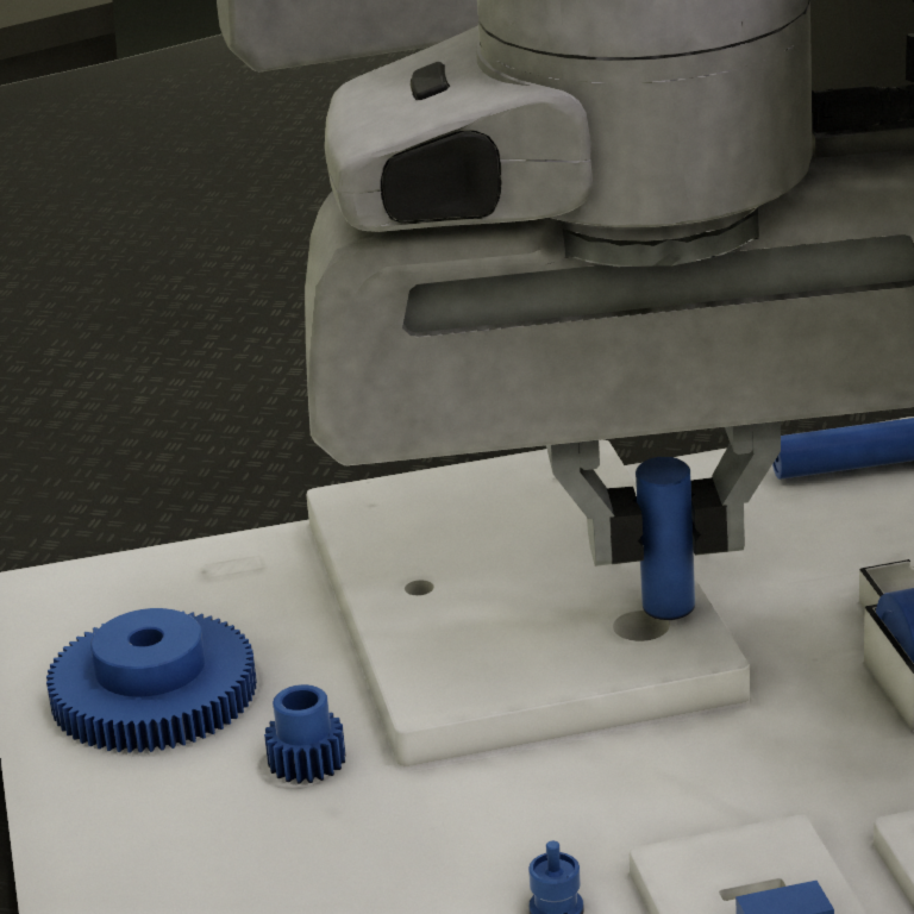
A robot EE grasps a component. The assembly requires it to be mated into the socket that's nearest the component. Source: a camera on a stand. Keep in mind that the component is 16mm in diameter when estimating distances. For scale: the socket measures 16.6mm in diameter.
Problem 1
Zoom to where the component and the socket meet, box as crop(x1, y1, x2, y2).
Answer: crop(570, 420, 850, 700)
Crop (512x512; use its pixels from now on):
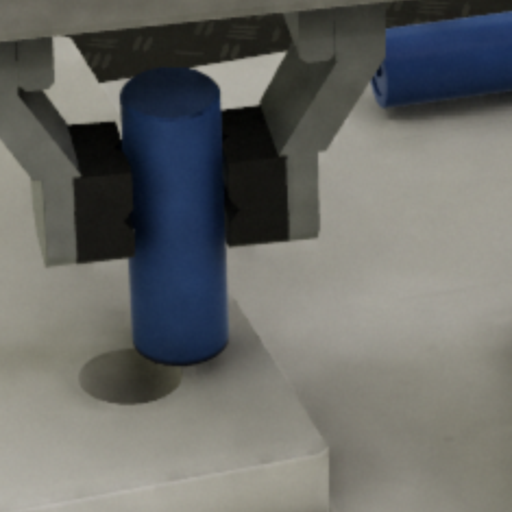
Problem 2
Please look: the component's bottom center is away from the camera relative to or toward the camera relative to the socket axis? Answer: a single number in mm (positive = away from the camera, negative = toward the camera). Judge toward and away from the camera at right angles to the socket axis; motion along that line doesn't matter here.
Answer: +8.2
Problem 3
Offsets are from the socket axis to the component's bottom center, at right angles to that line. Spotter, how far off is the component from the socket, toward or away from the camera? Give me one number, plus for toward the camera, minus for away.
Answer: -8.2 mm
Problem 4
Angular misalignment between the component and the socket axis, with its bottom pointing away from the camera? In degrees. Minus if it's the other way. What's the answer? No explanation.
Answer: +4
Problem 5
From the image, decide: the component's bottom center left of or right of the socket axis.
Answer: right
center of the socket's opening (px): [130, 375]
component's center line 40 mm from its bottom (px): [171, 137]
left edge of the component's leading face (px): [132, 341]
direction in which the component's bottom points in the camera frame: [0.08, 0.84, 0.53]
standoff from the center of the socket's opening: 1.5 mm
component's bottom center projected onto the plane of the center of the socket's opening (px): [181, 347]
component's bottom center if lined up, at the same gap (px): [129, 367]
